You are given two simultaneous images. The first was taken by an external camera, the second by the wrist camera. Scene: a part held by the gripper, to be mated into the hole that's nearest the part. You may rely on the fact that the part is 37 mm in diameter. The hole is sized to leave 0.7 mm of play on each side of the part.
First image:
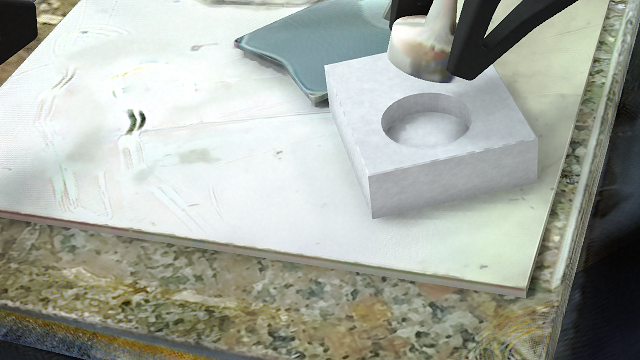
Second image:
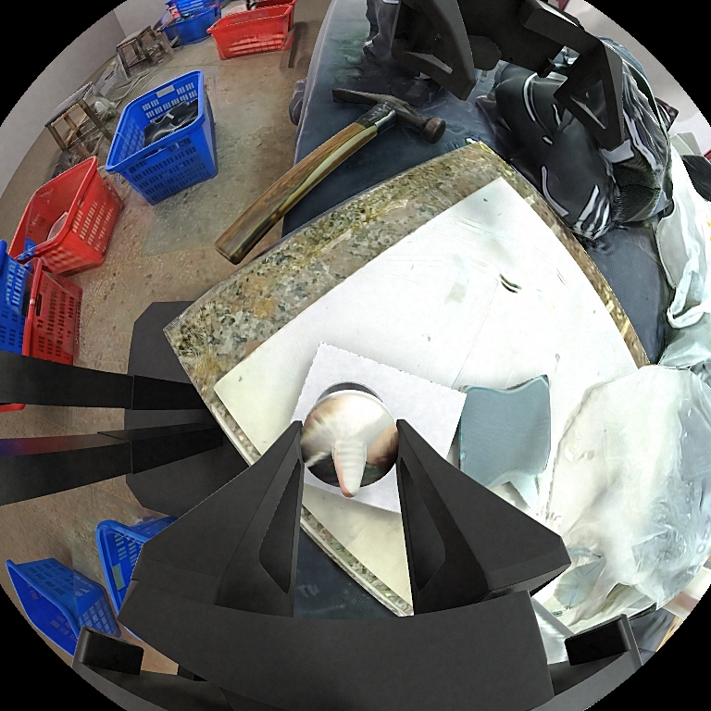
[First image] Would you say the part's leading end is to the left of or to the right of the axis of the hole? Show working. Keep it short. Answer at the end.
Leading end at (431, 63), hole at (426, 119)
Gap along the axis ≈ 27.0 mm
Pushed straight in, it lands at (433, 115)
Its miss has a component of 7.7 px to the right
Scale that way ≈ 2.38 px/mm
Offset = 7.7 / 2.38 = 3.2 mm
Answer: right

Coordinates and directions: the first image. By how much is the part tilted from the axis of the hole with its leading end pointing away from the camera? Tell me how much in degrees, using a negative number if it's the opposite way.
-10

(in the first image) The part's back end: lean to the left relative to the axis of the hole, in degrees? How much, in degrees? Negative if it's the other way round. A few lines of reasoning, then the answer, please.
Leading end at (431, 63)
20 mm back along its center line: (441, 18)
If it were straight, that would be at (428, 21)
The difference has a component of 13.2 px to the right
At about 2.52 px/mm, that's 13.2 / 2.52 = 5.2 mm
Its back end leans asin(5.2 / 20) = 15° that way, so its leading end points to the left
Answer: -15

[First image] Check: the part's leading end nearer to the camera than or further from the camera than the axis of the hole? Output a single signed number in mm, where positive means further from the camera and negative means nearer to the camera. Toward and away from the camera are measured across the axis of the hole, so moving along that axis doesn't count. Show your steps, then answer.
Leading end at (431, 63), hole at (426, 119)
Gap along the axis ≈ 27.0 mm
Pushed straight in, it lands at (433, 115)
Its miss has a component of 3.3 px further from the camera
Scale that way ≈ 1.44 px/mm
Offset = 3.3 / 1.44 = 2.3 mm
Answer: 2.3

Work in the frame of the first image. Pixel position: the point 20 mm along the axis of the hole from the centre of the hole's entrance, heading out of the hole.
(424, 81)

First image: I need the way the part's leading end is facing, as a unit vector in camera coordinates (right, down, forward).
[-0.17, 0.84, 0.51]

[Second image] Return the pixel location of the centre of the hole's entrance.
(348, 419)

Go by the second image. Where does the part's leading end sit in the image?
(349, 433)

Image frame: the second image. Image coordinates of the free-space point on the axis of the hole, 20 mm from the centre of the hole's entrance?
(349, 422)

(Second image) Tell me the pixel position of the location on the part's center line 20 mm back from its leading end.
(349, 456)

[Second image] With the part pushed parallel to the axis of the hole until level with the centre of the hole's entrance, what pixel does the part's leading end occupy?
(348, 427)

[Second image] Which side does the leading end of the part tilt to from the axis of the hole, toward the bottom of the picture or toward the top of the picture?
up

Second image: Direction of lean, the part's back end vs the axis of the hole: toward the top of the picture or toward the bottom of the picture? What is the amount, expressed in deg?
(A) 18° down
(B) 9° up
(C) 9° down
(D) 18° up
A
